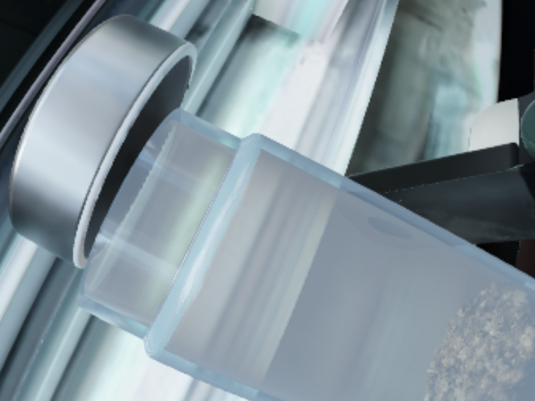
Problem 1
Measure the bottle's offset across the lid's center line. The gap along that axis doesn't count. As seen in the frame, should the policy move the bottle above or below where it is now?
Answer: Above
